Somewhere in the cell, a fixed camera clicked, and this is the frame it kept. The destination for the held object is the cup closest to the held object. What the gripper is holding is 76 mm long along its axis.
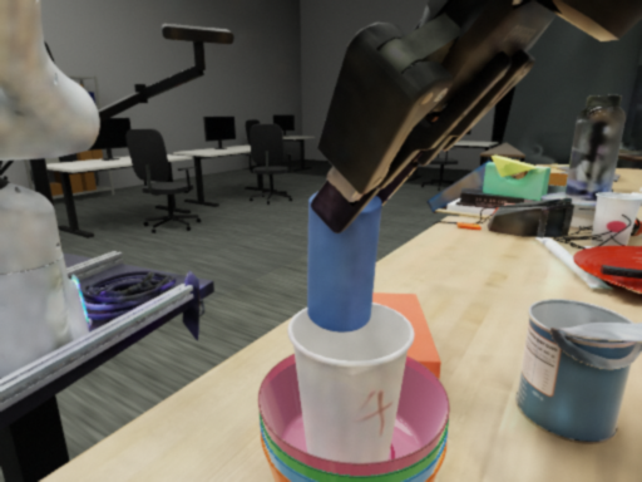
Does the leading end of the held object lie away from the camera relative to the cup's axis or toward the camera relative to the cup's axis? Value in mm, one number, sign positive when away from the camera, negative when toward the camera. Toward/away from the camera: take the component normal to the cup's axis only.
6

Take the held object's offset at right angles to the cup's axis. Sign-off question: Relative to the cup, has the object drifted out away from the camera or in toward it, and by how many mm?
Out away from the camera, 6 mm

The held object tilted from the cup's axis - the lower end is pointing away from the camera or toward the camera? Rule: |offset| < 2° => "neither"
away

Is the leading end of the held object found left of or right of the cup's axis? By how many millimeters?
left, 7 mm

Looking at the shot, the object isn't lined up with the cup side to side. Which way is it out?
Left

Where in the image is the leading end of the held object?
[339, 312]

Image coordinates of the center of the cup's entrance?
[350, 326]

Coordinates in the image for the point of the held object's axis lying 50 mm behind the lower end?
[344, 240]

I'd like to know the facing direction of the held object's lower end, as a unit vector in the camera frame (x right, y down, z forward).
[-0.04, 0.89, 0.46]

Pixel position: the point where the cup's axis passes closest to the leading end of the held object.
[350, 316]

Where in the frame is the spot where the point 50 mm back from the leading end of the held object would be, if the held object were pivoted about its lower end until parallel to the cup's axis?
[340, 234]

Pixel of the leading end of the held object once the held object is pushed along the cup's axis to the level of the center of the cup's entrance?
[339, 322]
